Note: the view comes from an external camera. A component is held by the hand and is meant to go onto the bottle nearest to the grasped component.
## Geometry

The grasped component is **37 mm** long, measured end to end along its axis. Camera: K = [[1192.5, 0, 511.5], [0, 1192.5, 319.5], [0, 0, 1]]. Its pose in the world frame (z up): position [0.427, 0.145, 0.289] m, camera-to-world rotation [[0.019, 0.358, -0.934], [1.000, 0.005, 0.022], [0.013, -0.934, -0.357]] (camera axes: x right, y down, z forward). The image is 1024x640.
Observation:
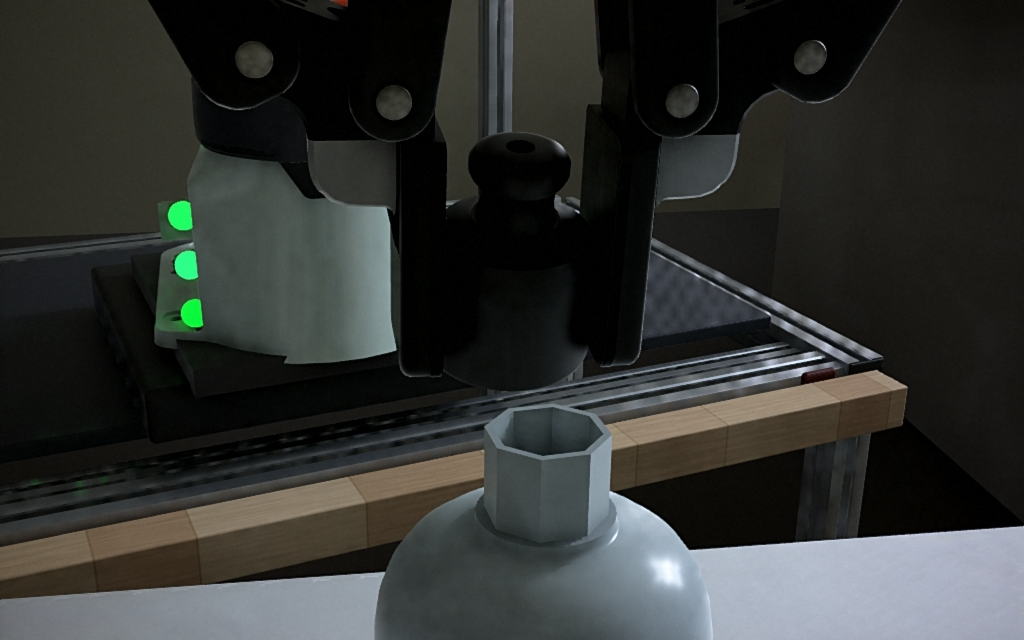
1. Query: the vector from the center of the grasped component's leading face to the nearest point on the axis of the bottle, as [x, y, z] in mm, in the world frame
[-4.0, 7.8, 0.0]
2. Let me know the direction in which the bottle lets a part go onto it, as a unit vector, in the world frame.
[0.00, 0.00, -1.00]
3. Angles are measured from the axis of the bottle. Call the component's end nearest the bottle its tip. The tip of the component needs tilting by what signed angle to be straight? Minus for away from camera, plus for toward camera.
+13°
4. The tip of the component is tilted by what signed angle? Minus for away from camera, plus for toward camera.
-13°
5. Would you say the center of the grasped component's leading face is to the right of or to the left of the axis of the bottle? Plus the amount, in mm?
Left, 7.6 mm
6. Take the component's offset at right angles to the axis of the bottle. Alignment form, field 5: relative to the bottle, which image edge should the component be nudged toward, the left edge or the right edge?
Right edge
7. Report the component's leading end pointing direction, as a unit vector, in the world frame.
[-0.23, -0.05, -0.97]
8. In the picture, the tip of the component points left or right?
left
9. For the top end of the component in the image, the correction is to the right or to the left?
left
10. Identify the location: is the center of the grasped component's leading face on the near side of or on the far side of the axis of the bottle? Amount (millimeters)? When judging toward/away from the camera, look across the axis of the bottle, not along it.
Near side, 4.3 mm
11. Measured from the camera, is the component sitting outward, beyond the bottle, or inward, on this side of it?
Inward
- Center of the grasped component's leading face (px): [505, 344]
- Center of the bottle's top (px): [547, 430]
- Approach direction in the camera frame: [-0.01, 0.93, 0.36]
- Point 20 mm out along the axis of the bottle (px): [550, 324]
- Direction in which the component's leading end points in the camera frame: [-0.07, 0.82, 0.57]
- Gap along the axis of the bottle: 18.0 mm
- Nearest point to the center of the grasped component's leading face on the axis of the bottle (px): [550, 335]
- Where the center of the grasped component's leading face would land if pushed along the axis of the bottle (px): [504, 440]
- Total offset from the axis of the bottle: 8.7 mm
